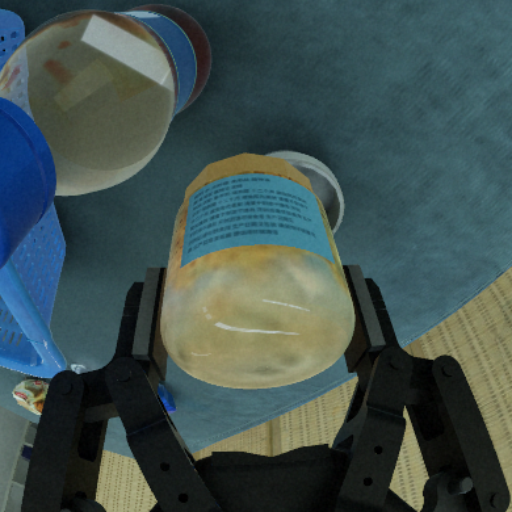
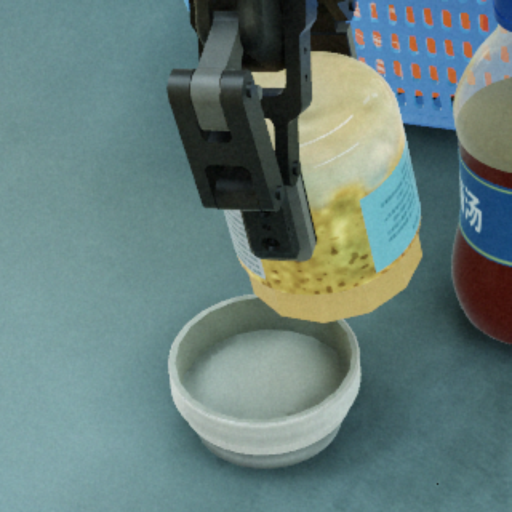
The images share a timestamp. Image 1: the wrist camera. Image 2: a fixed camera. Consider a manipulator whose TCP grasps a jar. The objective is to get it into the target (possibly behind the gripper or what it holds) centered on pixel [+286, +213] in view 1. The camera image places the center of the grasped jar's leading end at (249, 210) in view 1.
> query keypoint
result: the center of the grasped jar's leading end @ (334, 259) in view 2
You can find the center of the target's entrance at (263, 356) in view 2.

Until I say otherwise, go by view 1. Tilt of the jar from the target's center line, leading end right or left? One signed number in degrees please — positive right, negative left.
-3

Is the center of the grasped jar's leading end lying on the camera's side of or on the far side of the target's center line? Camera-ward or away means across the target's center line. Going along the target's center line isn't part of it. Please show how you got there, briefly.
View 1: leading end at (249, 210), target at (286, 213)
View 2: leading end at (334, 259), target at (263, 356)
Let g be the gap along the axis, d the offset away from view 1's camera, and s the offset to the right in view 1
s ≈ -19.3 mm
In view 1 it looks -3.4 mm out along the axis: 0.57 g + 0.82 d + 0.07 s = -3.4
In view 2 it looks 28.4 mm across the axis (right is positive): -0.98 d - 0.19 s = 28.4
Solving: g = 32.7 mm, d = -25.2 mm
=> camera's side

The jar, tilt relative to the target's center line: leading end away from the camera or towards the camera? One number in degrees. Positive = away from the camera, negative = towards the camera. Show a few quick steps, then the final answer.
Leading end at (249, 210)
50 mm back along its center line: (256, 300)
If it were straight, that would be at (246, 290)
The difference has a component of 11.5 px away from the camera
At about 1.83 px/mm, that's 11.5 / 1.83 = 6.3 mm
Its tail end leans asin(6.3 / 50) = 7° that way, so its leading end points towards the camera
=> -7
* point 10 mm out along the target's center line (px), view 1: (287, 223)
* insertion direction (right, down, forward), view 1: [-0.01, -0.59, 0.81]
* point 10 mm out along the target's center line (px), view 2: (262, 337)
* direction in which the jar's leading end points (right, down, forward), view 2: [0.26, 0.67, 0.69]
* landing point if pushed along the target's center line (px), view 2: (338, 323)
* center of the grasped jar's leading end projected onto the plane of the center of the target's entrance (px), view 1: (251, 177)
